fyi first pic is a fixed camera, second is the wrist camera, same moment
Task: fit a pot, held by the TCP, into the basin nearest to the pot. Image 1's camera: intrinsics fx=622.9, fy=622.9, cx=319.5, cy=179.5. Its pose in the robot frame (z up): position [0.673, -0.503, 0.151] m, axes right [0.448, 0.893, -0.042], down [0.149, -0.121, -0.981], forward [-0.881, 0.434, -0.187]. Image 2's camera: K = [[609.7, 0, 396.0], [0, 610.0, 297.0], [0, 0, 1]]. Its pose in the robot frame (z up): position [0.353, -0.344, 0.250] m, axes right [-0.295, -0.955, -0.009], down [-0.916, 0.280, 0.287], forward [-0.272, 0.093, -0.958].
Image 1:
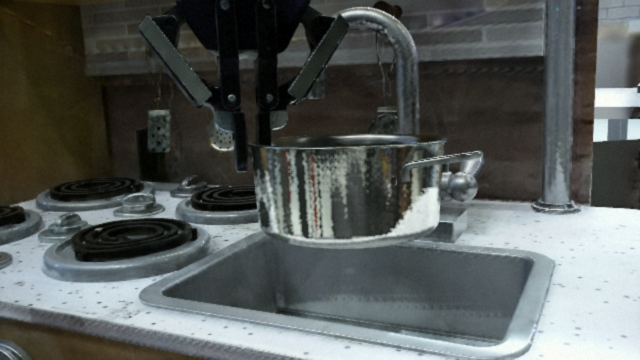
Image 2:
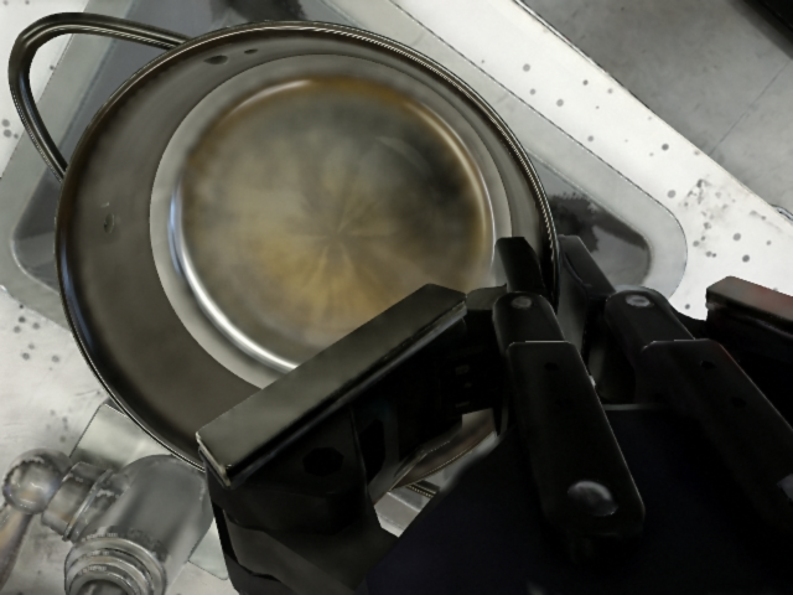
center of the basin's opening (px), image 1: [354, 275]
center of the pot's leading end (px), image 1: [348, 232]
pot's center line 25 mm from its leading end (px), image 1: [348, 195]
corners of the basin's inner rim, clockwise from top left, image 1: [151, 295], [270, 232], [536, 256], [500, 349]
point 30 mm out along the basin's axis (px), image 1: [352, 234]
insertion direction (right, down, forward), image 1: [0.04, 0.98, 0.19]
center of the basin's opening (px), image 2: [331, 254]
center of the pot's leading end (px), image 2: [335, 234]
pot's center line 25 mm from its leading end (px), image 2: [325, 254]
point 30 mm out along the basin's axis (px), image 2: [322, 272]
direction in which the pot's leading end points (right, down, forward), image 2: [0.03, -0.35, 0.94]
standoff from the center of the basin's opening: 36 mm
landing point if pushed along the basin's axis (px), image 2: [344, 218]
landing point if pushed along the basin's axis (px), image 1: [350, 283]

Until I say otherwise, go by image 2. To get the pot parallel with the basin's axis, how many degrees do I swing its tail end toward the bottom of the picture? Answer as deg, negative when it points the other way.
-4

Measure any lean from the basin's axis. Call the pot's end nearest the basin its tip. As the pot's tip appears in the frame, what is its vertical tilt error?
Tip tilted up

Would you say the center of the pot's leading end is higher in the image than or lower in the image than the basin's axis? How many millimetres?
15 mm higher

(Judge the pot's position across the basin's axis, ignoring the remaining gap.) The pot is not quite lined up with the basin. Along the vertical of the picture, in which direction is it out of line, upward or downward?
Upward

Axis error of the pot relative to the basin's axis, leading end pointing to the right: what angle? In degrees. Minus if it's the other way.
+1

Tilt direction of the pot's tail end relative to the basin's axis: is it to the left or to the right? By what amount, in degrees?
1° left
